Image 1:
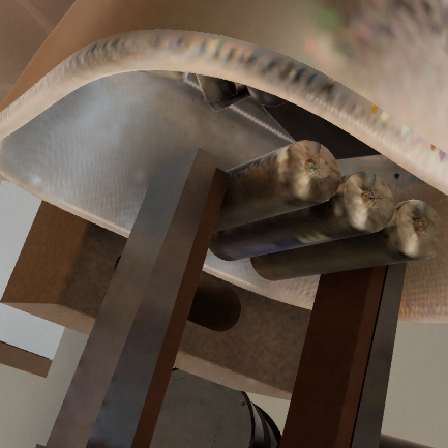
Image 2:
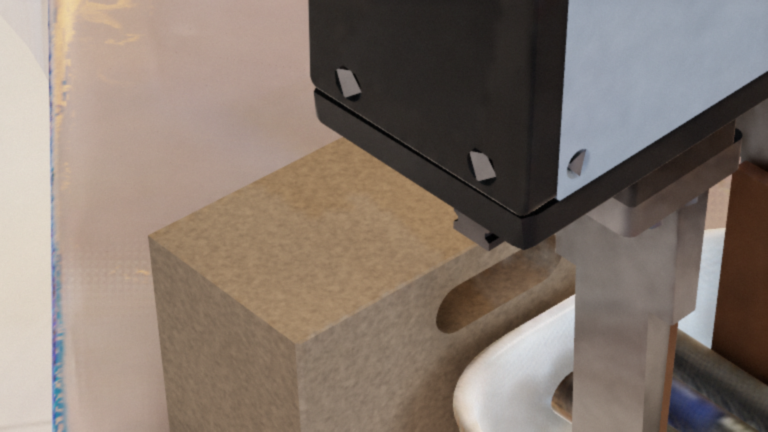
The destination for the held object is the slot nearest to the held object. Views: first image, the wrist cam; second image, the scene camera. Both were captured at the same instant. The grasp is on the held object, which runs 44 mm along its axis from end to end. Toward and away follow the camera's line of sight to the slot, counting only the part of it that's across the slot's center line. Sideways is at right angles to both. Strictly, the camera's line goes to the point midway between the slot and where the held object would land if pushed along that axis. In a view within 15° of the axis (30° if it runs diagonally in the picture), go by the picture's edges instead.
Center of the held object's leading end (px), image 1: [225, 237]
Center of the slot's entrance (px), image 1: [180, 290]
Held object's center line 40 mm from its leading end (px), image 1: [356, 203]
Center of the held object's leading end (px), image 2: [606, 362]
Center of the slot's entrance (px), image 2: [500, 283]
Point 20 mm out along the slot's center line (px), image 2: [574, 331]
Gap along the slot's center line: 23.1 mm
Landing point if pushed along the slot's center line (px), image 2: [521, 307]
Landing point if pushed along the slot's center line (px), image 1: [172, 244]
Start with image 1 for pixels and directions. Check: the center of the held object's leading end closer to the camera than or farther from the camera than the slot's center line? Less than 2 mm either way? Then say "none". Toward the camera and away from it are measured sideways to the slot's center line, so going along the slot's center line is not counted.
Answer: none
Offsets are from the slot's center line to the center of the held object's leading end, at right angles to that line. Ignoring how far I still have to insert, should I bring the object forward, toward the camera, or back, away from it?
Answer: I should bring it back.
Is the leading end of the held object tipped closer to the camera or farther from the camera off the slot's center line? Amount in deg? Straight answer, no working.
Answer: Farther, 1 deg
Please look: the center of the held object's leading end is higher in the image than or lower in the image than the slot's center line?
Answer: Higher
